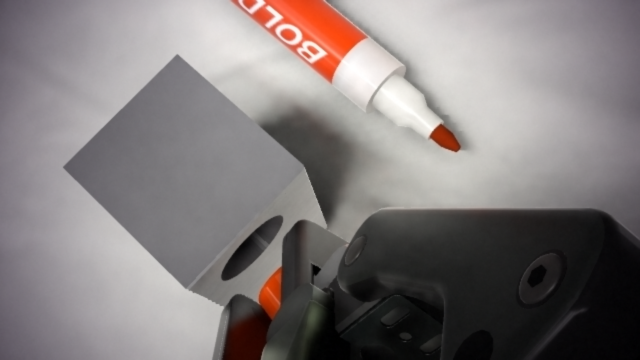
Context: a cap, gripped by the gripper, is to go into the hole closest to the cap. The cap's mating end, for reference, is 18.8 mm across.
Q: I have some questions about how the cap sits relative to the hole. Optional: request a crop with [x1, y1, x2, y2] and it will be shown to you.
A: [150, 160, 300, 310]
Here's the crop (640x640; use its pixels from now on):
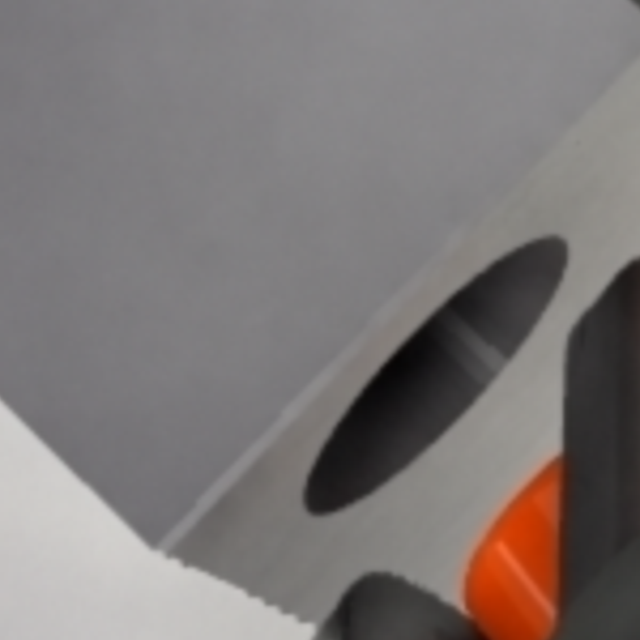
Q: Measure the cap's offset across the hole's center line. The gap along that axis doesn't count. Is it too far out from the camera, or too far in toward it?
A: Too far in toward the camera, 3.0 mm.
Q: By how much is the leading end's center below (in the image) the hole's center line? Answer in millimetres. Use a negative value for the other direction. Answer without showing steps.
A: -0.2
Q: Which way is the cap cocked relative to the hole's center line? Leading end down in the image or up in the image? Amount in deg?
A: Up, 5°
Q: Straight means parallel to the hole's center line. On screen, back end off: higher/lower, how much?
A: Lower, 5°
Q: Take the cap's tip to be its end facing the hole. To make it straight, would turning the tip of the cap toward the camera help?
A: Yes
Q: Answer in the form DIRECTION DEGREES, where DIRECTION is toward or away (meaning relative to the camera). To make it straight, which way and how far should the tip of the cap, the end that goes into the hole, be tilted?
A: toward 8
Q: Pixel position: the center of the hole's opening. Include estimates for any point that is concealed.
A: (438, 376)
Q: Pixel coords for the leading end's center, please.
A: (580, 503)
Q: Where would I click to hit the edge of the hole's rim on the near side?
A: (403, 343)
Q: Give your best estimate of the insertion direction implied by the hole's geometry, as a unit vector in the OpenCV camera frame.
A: [-0.73, -0.64, 0.24]
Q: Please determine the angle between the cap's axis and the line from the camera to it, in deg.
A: 71°
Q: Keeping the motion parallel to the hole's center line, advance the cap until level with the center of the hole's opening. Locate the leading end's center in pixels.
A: (431, 363)
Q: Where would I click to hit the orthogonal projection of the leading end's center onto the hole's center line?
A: (585, 514)
